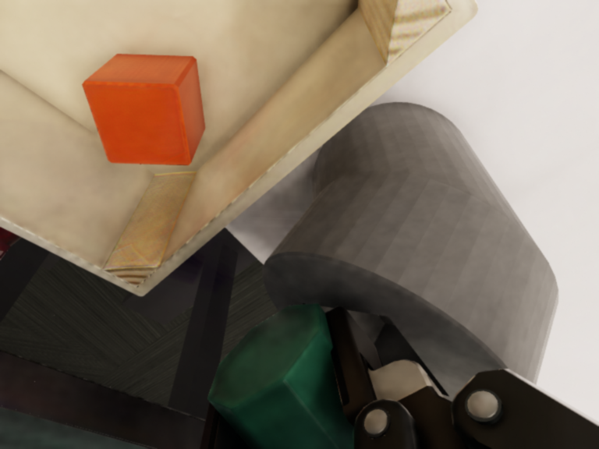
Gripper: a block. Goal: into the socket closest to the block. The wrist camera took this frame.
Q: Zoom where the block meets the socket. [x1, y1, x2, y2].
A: [190, 109, 530, 449]
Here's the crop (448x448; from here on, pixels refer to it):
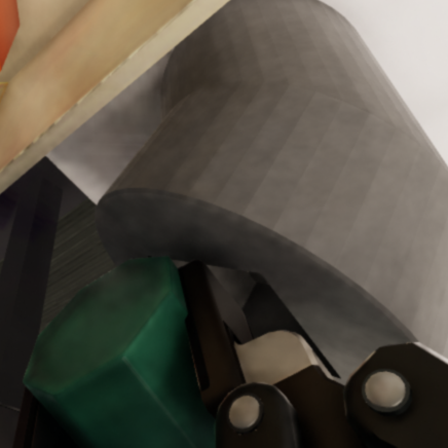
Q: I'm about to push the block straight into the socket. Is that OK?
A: Not yet. Tilt the block's back end 4° right and 9° away from the camera, pivoting on its leading end. Roll it 7° clockwise, as seen from its back end. Move the block 9.1 mm right and 5.8 mm away from the camera. Then push it straight in.
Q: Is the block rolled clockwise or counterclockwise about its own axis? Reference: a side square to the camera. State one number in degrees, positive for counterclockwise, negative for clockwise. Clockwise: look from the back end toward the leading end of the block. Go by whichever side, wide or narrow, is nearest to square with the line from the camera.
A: -34
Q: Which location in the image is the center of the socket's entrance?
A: [239, 313]
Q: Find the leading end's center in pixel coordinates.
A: [193, 317]
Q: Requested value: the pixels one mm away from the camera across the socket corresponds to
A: 1.3
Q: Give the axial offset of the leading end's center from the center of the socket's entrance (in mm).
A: 9.0 mm
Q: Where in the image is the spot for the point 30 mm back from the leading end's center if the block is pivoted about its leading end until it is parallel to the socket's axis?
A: [124, 436]
